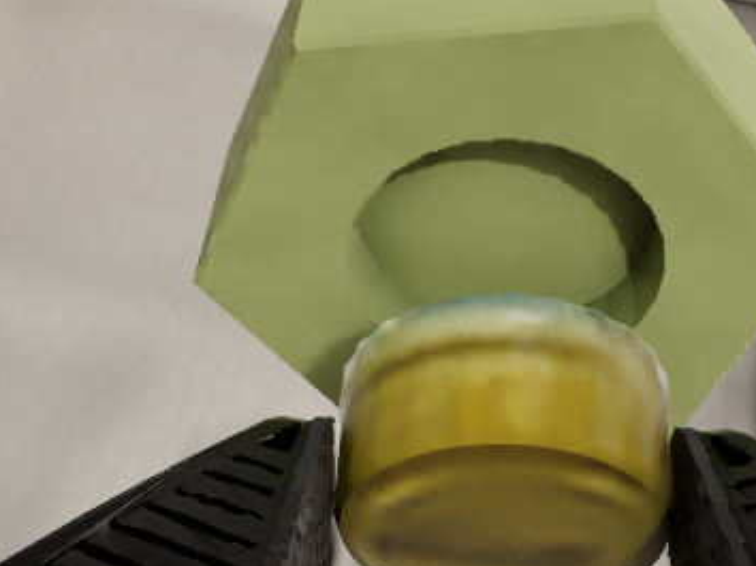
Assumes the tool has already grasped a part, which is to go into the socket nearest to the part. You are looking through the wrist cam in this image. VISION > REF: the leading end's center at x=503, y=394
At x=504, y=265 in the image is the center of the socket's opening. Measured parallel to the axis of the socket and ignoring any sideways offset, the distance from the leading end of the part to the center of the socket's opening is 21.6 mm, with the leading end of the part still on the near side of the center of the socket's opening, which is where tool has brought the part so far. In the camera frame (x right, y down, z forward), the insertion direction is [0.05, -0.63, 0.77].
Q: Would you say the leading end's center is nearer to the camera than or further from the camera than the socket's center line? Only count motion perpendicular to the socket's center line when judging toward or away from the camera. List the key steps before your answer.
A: Leading end at x=503, y=394, socket at x=504, y=265
Gap along the axis ≈ 21.6 mm
Pushed straight in, it lands at x=506, y=231
Its miss has a component of 34.1 px nearer to the camera
Scale that way ≈ 7.46 px/mm
Offset = 34.1 / 7.46 = 4.6 mm
Answer: nearer

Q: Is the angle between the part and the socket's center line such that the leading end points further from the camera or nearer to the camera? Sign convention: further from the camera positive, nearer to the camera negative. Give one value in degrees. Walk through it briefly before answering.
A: Leading end at x=503, y=394
10 mm back along its center line: x=503, y=496
If it were straight, that would be at x=502, y=486
The difference has a component of 10.2 px further from the camera
At about 7.78 px/mm, that's 10.2 / 7.78 = 1.3 mm
Its tail end leans asin(1.3 / 10) = 7° that way, so its leading end points nearer to the camera
Answer: -7

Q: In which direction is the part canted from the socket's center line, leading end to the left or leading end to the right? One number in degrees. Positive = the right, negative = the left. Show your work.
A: Leading end at x=503, y=394
10 mm back along its center line: x=503, y=496
If it were straight, that would be at x=502, y=486
The difference has a component of 1.1 px to the right
At about 12.23 px/mm, that's 1.1 / 12.23 = 0.1 mm
Its tail end leans asin(0.1 / 10) = 1° that way, so its leading end points to the left
Answer: -1

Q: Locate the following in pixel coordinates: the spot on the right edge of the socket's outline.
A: x=665, y=268

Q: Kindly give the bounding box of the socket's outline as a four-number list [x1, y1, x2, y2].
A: [345, 138, 665, 375]

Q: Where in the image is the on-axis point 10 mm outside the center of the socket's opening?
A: x=503, y=336

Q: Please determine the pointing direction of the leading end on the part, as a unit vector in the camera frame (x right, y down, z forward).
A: [0.03, -0.73, 0.69]
